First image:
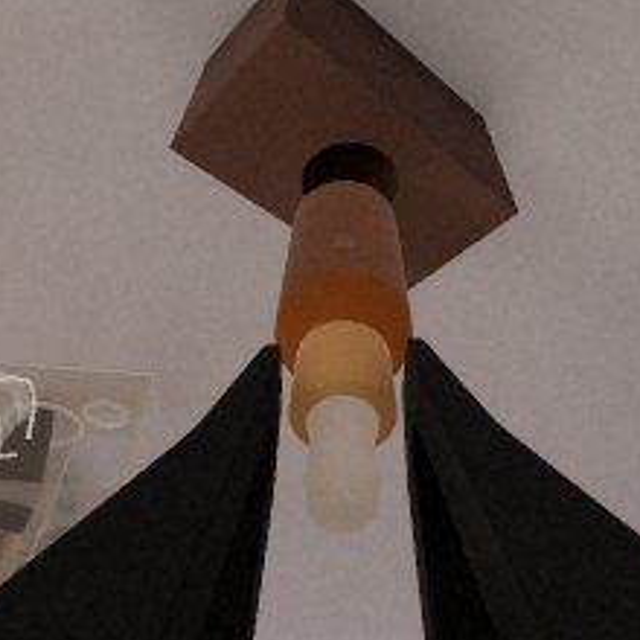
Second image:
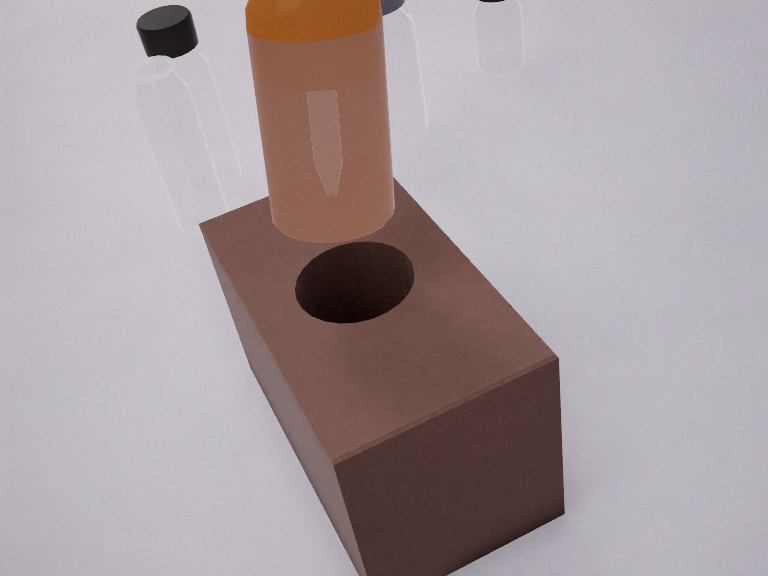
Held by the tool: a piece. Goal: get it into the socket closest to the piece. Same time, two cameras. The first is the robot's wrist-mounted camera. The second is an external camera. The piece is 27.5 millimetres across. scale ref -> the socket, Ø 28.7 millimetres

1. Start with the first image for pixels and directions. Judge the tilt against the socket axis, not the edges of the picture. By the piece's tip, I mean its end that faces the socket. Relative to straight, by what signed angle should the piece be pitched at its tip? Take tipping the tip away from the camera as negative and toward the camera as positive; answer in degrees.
+13°

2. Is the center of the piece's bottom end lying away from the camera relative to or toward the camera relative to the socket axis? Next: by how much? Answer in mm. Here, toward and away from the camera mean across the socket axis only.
0 mm

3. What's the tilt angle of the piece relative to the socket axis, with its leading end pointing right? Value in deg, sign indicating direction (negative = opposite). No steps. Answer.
0
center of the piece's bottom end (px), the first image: x=344, y=225
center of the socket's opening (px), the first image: x=350, y=183
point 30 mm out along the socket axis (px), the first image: x=351, y=254
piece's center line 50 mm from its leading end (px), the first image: x=343, y=349
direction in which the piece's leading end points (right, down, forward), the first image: [0.00, -0.40, 0.92]
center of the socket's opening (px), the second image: x=354, y=280
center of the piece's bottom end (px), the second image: x=333, y=217
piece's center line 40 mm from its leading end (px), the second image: x=316, y=40
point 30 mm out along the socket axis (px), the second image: x=330, y=178
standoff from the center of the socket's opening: 19 mm
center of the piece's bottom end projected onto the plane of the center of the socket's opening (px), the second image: x=348, y=278
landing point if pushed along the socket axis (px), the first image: x=344, y=182

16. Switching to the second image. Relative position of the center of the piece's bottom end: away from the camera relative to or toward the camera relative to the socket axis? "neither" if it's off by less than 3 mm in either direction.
neither

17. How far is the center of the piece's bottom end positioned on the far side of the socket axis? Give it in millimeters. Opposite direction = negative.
1

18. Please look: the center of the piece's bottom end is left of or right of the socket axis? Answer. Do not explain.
left

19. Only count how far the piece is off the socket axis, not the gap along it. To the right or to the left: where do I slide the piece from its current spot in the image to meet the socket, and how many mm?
To the right, 1 mm
